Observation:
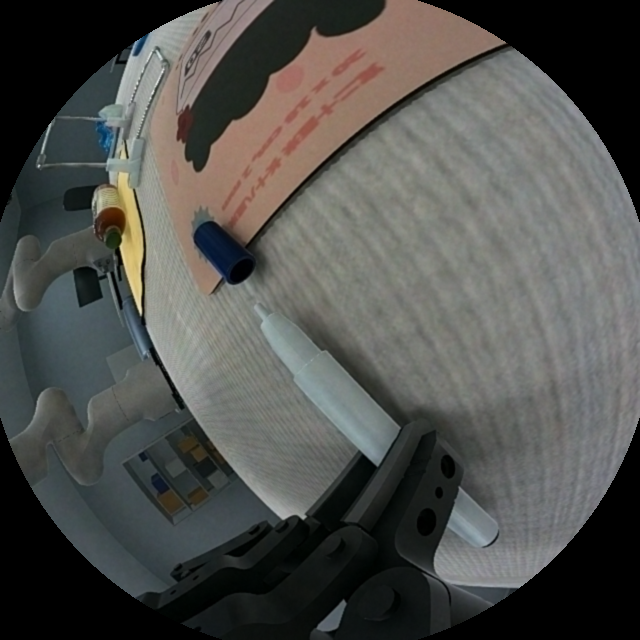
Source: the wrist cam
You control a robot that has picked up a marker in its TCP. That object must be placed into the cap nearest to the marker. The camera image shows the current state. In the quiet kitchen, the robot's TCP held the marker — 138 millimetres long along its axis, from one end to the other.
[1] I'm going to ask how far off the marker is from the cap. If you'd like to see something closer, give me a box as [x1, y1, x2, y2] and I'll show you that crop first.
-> [170, 220, 370, 420]
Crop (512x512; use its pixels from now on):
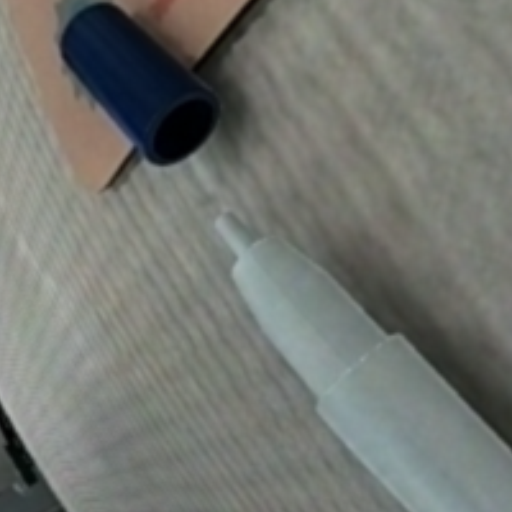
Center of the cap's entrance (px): (183, 129)
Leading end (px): (223, 219)
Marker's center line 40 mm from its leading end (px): (434, 454)
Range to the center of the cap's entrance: 9.4 cm
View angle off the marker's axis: 64.7°
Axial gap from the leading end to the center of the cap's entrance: 19.4 mm
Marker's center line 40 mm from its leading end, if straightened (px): (447, 442)
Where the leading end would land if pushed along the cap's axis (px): (143, 133)
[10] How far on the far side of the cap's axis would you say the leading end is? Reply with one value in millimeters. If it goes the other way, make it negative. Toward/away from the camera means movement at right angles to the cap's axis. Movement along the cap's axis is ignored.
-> -6.5
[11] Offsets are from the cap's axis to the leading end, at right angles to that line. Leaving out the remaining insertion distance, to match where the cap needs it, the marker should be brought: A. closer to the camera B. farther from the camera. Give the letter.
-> B
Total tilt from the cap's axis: 3.3°
